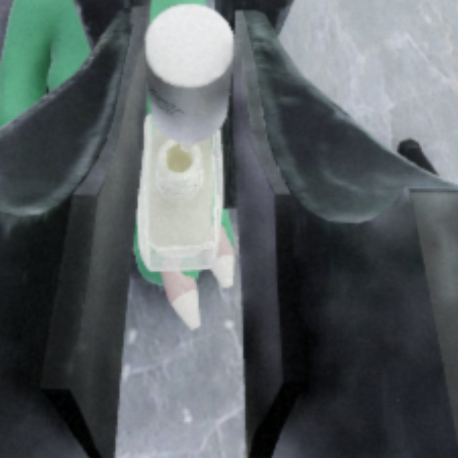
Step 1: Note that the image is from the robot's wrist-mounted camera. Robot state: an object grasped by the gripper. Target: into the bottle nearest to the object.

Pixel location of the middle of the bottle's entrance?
(179, 158)
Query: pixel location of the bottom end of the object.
(189, 145)
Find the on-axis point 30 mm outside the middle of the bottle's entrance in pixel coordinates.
(178, 107)
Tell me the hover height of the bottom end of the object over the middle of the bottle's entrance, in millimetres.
8 mm
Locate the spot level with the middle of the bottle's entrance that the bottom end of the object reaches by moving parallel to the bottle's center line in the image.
(189, 157)
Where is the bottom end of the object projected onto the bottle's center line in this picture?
(179, 145)
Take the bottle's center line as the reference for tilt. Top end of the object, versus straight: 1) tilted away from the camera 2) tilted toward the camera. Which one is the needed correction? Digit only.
1
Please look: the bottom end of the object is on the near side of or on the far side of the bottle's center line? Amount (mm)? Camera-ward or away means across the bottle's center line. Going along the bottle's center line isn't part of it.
0 mm
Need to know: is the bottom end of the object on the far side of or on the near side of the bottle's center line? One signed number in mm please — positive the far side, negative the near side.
0
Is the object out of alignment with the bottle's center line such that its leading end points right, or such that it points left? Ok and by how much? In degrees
0°
